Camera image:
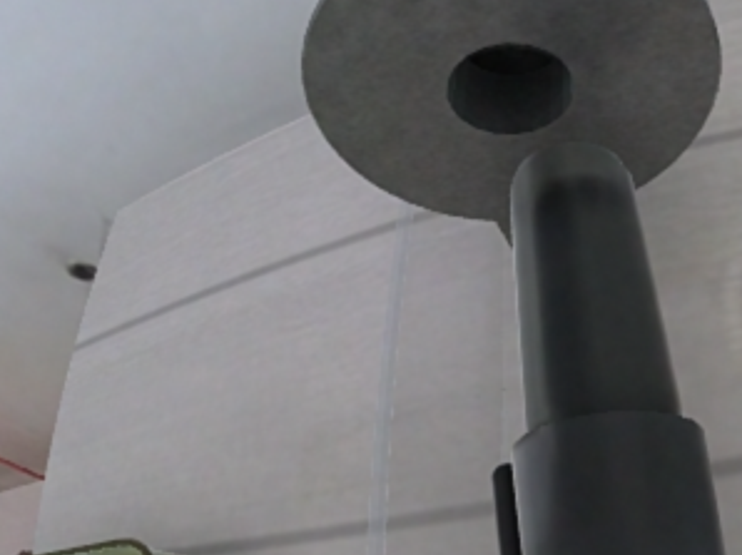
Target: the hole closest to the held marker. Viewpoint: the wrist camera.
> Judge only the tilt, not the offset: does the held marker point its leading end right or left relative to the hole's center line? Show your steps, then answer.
Leading end at [568, 169]
30 mm back along its center line: [603, 425]
If it were straight, that would be at [579, 421]
The difference has a component of 25.0 px right
At about 11.29 px/mm, that's 25.0 / 11.29 = 2.2 mm
Its back end leans asin(2.2 / 30) = 4° that way, so its leading end points left
So: left
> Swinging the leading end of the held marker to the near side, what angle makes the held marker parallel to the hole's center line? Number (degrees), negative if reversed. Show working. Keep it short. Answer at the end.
Leading end at [568, 169]
30 mm back along its center line: [603, 425]
If it were straight, that would be at [579, 421]
The difference has a component of 6.4 px to the far side
At about 4.68 px/mm, that's 6.4 / 4.68 = 1.4 mm
Its back end leans asin(1.4 / 30) = 3° that way, so its leading end points to the near side
So: -3
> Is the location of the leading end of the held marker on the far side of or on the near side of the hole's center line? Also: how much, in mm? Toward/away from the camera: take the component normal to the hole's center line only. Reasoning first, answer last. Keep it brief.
Leading end at [568, 169], hole at [510, 91]
Gap along the axis ≈ 9.6 mm
Pushed straight in, it lands at [565, 111]
Its miss has a component of 21.6 px to the far side
Scale that way ≈ 6.41 px/mm
Offset = 21.6 / 6.41 = 3.4 mm
So: far side, 3.4 mm
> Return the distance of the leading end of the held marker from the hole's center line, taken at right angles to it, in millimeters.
7.2 mm
